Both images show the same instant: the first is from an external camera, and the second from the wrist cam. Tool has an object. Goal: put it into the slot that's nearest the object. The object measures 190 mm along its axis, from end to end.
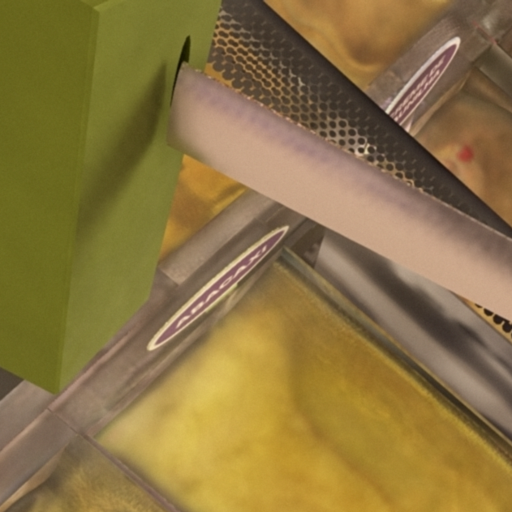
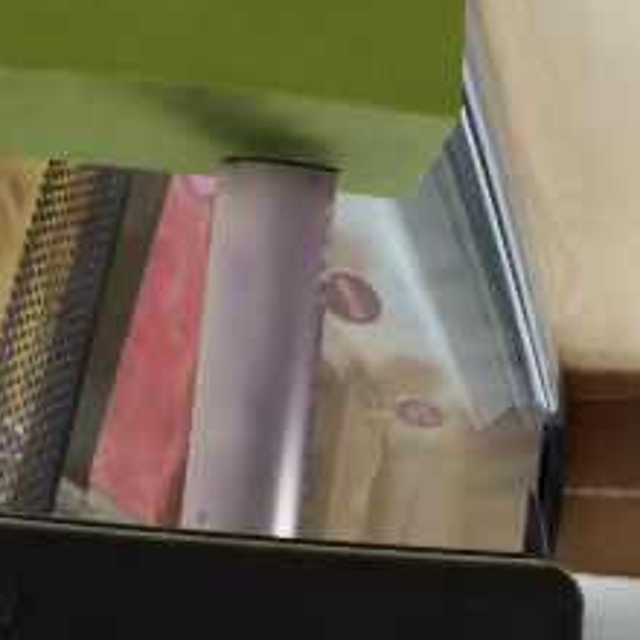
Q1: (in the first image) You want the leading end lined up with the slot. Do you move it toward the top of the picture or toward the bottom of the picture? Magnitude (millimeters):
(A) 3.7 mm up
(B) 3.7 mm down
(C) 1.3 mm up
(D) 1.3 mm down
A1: A

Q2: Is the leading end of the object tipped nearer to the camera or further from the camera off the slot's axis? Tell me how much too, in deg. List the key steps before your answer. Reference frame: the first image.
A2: If it were straight, the object would be seen about 71° from end-on
It's seen about 74° from end-on
Its rear end leans 74 - 71 = 3° further from the camera, so its leading end points nearer to the camera
So: nearer, 3°

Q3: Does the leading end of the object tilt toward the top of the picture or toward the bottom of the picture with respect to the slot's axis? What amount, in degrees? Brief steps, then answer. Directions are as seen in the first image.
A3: Leading end at [174, 105]
50 mm back along its center line: [450, 250]
If it were straight, that would be at [444, 267]
The difference has a component of 17.5 px toward the top of the picture
At about 5.85 px/mm, that's 17.5 / 5.85 = 3.0 mm
Its rear end leans asin(3.0 / 50) = 3° that way, so its leading end points toward the bottom of the picture
So: down, 3°

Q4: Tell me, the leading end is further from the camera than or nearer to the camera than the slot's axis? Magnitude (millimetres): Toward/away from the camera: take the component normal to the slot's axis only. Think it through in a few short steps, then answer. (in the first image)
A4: The first image: leading end at [174, 105], slot at [179, 81]
The second image: leading end at [278, 166], slot at [282, 165]
Let g be the gap along the axis, d the offset away from the first image's camera, and s the offset downward in the first image
s ≈ 3.7 mm
In the first image it looks 1.0 mm out along the axis: 0.94 g + 0.34 d - 0.01 s = 1.0
In the second image it looks -0.6 mm across the axis (right is positive): -0.66 d - 0.75 s = -0.6
Solving: g = 2.3 mm, d = -3.3 mm
So: nearer, 3.3 mm
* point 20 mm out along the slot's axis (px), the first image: [288, 147]
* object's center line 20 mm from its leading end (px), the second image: [264, 308]
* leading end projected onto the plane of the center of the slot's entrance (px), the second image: [279, 151]
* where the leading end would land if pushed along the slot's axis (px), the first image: [161, 97]

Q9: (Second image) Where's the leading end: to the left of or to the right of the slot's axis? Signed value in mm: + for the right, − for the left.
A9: -0.6

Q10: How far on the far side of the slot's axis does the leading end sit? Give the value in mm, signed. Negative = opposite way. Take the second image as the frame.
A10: -5.0

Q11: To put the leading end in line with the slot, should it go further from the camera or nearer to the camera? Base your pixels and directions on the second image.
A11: further
